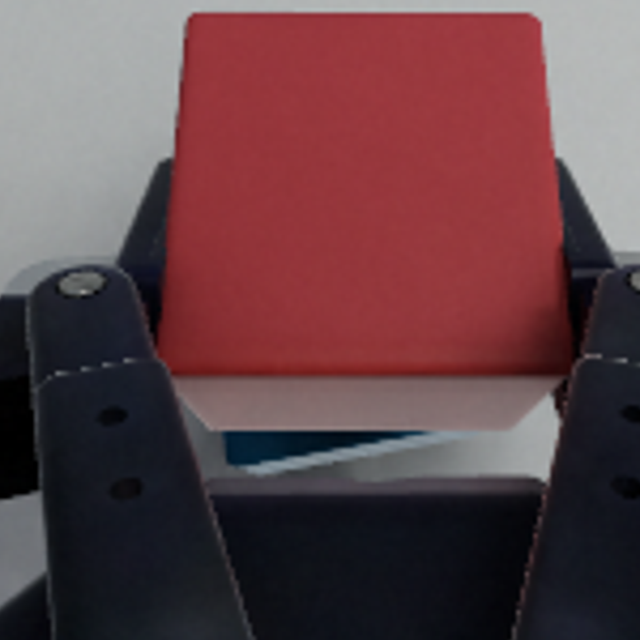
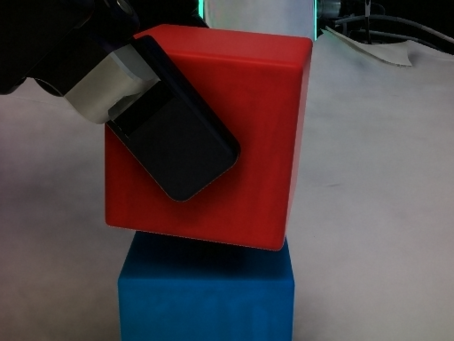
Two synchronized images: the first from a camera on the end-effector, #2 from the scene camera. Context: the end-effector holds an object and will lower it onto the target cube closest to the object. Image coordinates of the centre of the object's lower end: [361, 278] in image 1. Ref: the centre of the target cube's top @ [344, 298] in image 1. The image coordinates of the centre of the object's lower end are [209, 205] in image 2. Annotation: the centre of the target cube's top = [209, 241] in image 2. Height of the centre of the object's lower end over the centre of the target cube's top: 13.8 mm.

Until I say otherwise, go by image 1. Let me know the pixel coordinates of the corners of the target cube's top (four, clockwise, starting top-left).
[196, 188], [451, 148], [507, 419], [223, 468]
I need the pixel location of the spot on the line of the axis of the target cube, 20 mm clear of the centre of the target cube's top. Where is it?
[342, 275]
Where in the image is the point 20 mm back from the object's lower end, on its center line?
[362, 243]
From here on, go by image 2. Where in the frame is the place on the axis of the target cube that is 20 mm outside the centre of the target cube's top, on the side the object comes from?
[209, 182]
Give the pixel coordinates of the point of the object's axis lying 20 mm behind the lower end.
[213, 142]
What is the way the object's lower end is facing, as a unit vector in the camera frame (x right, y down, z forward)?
[-0.07, 0.94, 0.35]
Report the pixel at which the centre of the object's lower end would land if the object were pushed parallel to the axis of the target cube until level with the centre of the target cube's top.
[209, 246]
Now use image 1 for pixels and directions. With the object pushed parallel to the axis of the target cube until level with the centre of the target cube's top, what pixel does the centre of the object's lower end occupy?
[361, 294]
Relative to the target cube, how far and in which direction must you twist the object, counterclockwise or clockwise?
Twist it 9° counterclockwise.
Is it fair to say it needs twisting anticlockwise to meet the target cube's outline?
Yes
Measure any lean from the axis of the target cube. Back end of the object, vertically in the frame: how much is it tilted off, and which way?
4°, up
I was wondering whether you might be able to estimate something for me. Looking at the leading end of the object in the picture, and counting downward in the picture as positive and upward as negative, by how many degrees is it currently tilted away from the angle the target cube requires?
+4°
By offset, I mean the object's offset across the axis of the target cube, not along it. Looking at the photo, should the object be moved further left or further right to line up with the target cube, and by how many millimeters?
Further left, 3 mm
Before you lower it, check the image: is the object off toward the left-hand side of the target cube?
No
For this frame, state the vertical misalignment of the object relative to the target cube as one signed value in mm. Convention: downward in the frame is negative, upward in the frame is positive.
+1 mm
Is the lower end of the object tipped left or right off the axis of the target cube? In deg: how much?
1 deg left
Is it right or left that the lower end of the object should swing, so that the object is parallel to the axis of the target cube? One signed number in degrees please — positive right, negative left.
1
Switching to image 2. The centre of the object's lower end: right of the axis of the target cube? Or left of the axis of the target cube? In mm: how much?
0 mm
